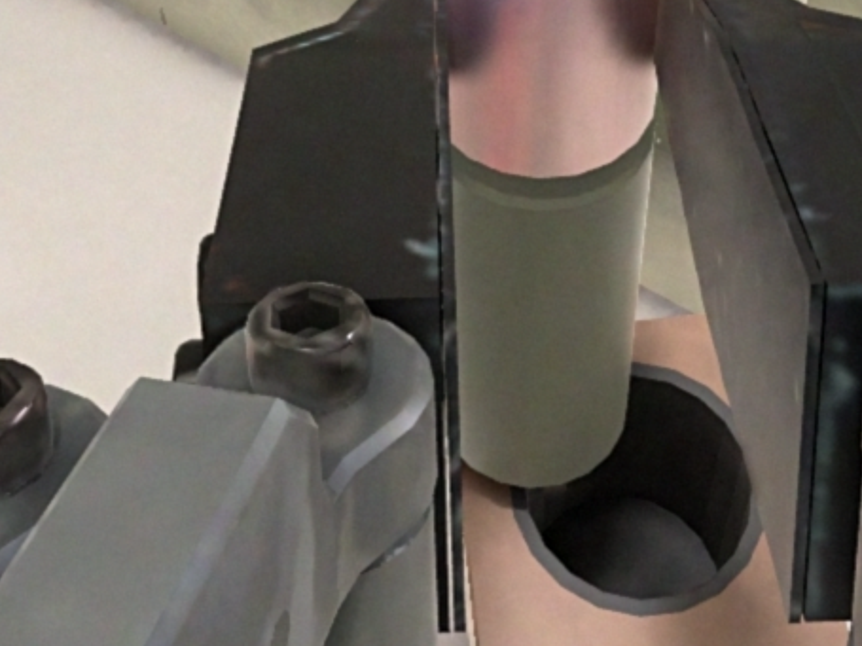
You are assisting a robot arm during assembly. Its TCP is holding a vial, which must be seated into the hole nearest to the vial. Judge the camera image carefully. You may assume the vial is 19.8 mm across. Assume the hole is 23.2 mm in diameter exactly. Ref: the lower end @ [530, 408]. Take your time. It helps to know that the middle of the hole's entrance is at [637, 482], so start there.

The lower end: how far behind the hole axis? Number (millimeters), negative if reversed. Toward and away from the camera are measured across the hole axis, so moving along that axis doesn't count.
5.6
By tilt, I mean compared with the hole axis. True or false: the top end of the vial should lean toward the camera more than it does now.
True
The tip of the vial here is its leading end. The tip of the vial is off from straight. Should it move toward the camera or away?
away
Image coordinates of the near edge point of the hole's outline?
[632, 599]
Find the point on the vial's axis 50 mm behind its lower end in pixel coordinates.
[540, 92]
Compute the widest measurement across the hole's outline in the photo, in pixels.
232 px
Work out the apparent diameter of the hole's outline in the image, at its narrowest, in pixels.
215 px
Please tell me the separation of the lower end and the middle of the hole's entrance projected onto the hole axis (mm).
2.6 mm
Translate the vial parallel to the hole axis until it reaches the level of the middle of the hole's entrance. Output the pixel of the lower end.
[530, 418]
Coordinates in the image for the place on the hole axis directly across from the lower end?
[638, 472]
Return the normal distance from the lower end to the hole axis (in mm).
12.8 mm
